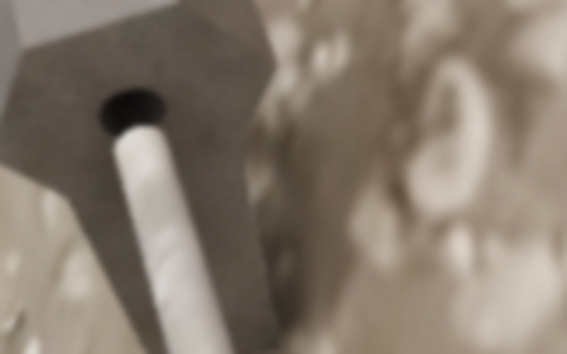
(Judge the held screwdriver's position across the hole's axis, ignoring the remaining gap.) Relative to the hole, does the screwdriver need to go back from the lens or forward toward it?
Back from the lens, 1.7 mm.
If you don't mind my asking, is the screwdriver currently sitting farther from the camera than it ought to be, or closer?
closer
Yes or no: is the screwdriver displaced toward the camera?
Yes
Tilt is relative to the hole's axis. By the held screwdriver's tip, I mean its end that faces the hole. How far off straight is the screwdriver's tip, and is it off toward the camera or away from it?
6°, away from the camera
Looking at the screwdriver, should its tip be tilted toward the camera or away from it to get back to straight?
toward
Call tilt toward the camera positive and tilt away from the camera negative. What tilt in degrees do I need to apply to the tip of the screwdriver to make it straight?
+6°
